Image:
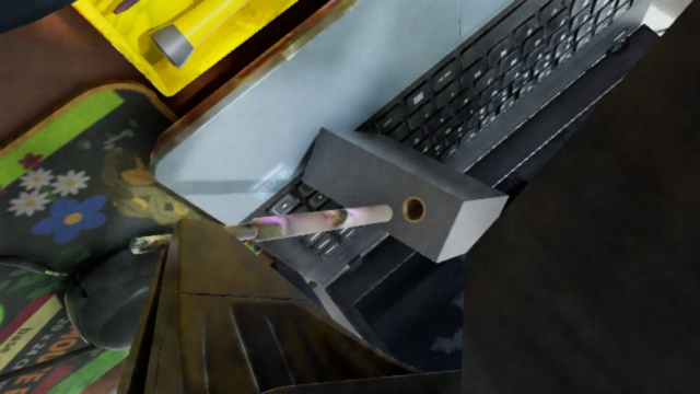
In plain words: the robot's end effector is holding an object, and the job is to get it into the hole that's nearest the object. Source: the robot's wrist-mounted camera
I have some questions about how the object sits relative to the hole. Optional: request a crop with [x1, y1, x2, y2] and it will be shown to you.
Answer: [300, 150, 430, 280]
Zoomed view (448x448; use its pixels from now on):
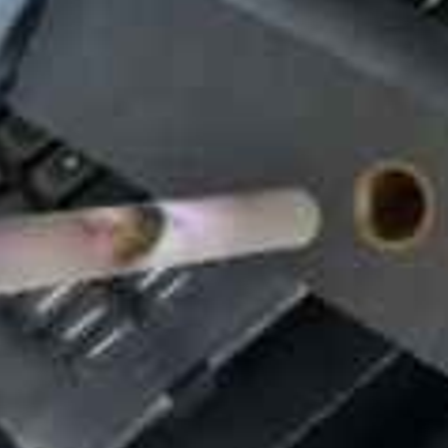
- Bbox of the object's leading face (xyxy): [273, 188, 323, 244]
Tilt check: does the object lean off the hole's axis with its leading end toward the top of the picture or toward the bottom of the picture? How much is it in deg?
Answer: 0°
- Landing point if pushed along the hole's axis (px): (349, 209)
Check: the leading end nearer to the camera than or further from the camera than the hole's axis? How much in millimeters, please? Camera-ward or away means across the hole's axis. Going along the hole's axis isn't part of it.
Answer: 5.7 mm further
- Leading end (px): (298, 216)
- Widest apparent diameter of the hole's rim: 74 px
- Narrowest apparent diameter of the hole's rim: 66 px
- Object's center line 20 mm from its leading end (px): (203, 229)
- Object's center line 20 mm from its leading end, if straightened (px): (200, 229)
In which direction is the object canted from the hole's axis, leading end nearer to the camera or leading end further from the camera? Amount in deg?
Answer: 1° further
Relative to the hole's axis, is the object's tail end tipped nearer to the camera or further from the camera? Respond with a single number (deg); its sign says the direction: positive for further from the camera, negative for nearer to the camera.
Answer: -1
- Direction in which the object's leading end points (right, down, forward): [0.55, -0.04, 0.83]
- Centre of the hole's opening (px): (392, 205)
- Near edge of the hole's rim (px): (425, 200)
